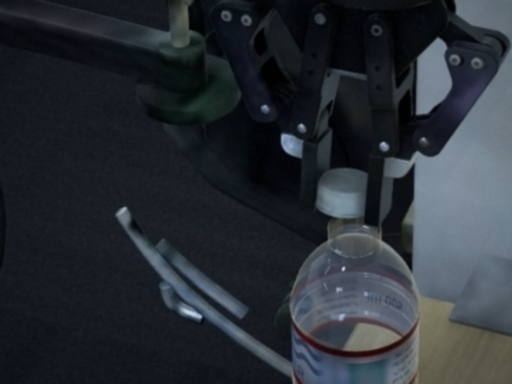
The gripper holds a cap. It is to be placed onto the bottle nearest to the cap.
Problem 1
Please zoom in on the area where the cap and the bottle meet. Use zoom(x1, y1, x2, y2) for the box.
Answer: zoom(290, 140, 410, 260)
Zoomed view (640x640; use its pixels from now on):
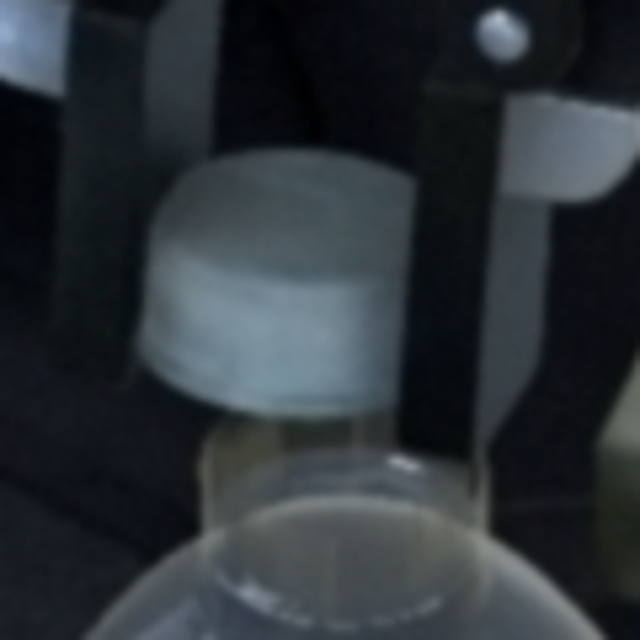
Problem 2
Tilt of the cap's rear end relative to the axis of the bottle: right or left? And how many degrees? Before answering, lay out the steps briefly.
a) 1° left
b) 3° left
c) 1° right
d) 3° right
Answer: Leading end at [295, 338]
10 mm back along its center line: [301, 238]
If it were straight, that would be at [294, 248]
The difference has a component of 6.9 px right
At about 11.39 px/mm, that's 6.9 / 11.39 = 0.6 mm
Its rear end leans asin(0.6 / 10) = 3° that way, so its leading end points left
Answer: d
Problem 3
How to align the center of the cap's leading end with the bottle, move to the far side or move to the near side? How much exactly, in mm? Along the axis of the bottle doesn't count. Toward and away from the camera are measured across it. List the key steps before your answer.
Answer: Leading end at [295, 338], bottle at [343, 459]
Gap along the axis ≈ 10.0 mm
Pushed straight on, it lands at [296, 426]
Its miss has a component of 33.7 px to the far side
Scale that way ≈ 7.04 px/mm
Offset = 33.7 / 7.04 = 4.8 mm
Answer: 4.8 mm to the near side
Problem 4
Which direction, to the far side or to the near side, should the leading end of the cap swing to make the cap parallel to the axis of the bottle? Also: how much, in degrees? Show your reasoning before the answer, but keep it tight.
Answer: Leading end at [295, 338]
10 mm back along its center line: [301, 238]
If it were straight, that would be at [294, 248]
The difference has a component of 10.9 px to the far side
At about 6.92 px/mm, that's 10.9 / 6.92 = 1.6 mm
Its rear end leans asin(1.6 / 10) = 9° that way, so its leading end points to the near side
Answer: 9° to the far side
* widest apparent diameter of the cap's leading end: 328 px
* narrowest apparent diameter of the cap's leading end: 159 px
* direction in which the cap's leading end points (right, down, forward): [-0.03, 0.88, 0.48]
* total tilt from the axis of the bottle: 10°
